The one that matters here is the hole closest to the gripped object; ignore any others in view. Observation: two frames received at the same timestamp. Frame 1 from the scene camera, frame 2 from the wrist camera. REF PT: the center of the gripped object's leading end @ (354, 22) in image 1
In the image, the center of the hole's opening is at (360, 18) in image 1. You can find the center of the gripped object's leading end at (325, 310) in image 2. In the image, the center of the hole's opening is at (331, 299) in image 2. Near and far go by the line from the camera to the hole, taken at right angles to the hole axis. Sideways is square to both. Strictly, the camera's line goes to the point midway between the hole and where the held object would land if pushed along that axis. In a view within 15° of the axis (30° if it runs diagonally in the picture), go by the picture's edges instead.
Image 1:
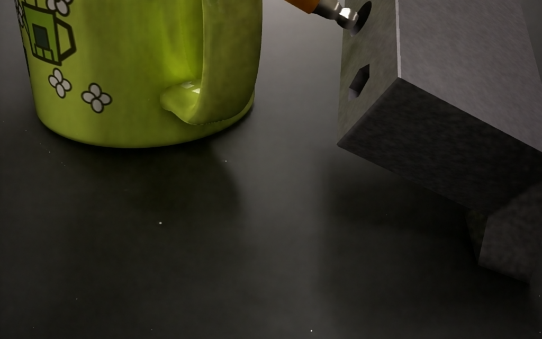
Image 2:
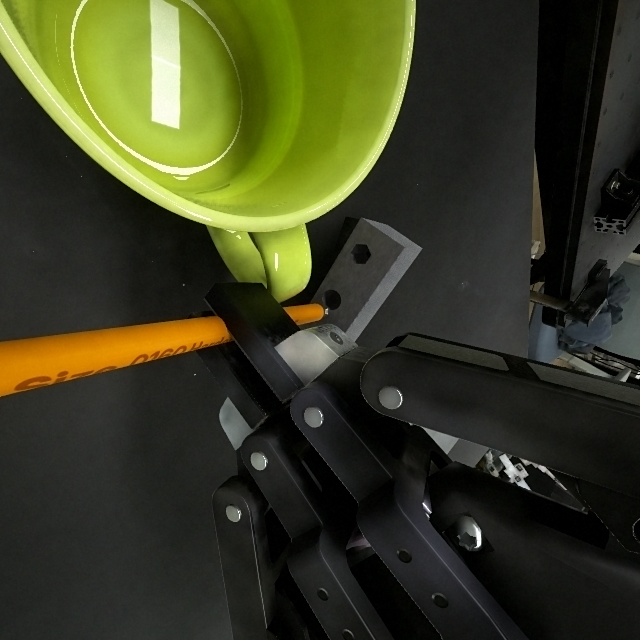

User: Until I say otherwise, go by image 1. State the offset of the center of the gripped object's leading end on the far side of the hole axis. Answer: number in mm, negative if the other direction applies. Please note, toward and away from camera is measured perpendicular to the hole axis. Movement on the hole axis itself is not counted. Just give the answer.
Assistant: -5
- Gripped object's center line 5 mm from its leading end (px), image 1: (337, 13)
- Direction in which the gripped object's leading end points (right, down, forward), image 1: [0.87, 0.44, 0.20]
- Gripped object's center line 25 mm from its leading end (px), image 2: (301, 314)
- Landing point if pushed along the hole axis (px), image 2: (328, 309)
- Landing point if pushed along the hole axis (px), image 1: (362, 27)
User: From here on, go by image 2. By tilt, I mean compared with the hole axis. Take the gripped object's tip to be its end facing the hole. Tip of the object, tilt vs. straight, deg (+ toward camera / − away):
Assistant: -3°
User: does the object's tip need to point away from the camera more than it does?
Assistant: no
